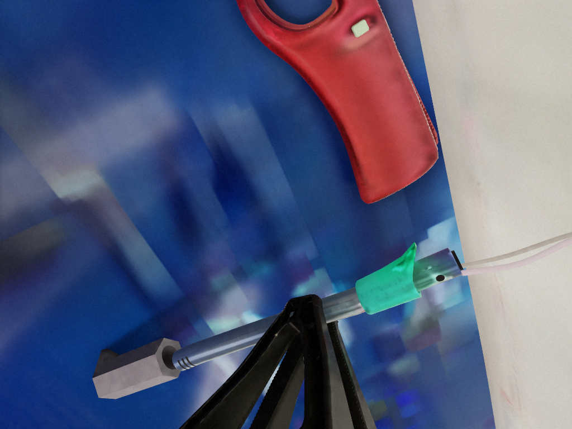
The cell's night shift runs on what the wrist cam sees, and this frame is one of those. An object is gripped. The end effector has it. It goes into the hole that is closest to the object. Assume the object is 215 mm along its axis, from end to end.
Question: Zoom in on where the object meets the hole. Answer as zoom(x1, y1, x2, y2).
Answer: zoom(150, 320, 250, 420)
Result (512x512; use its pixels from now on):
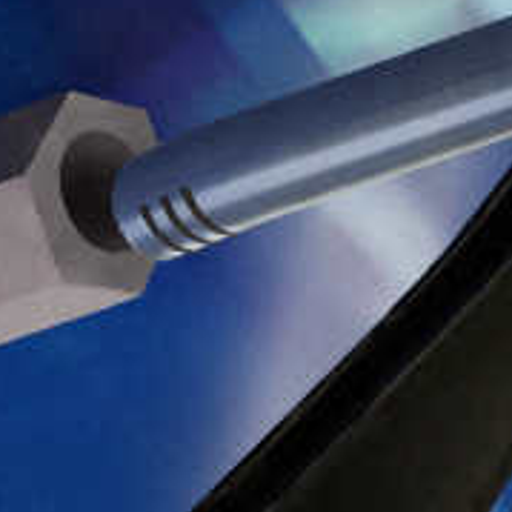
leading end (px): (143, 211)
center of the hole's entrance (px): (105, 191)
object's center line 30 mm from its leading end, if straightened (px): (398, 118)
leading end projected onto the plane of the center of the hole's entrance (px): (80, 234)

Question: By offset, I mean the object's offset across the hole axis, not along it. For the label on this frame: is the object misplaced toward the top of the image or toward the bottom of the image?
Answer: Bottom

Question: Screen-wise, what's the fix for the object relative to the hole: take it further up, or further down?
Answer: Take it further up on the screen.

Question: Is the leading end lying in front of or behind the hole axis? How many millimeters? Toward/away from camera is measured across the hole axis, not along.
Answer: in front, 4.4 mm

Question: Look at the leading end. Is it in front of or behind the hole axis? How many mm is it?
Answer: in front, 4.4 mm
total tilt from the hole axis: 0°
